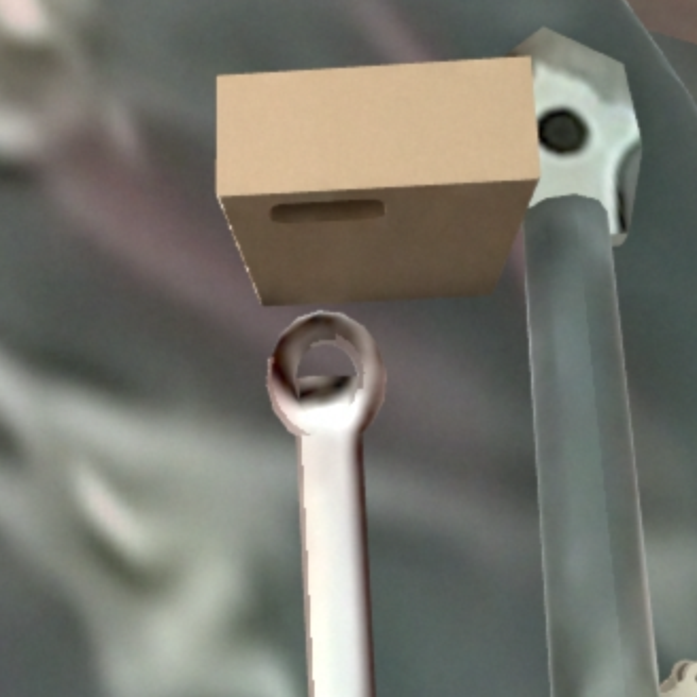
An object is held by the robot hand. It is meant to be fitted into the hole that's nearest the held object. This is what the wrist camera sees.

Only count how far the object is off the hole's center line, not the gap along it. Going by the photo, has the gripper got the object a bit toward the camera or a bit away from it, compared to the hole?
A bit toward the camera, 3.6 mm.
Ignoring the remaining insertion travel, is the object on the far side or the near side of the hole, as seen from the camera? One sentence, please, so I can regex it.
It is on the near side.
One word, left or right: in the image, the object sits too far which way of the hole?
left
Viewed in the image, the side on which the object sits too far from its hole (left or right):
Left
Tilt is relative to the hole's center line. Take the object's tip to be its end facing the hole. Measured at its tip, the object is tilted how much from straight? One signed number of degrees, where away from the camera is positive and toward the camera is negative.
-9°
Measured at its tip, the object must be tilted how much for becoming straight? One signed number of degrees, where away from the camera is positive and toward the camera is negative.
+9°
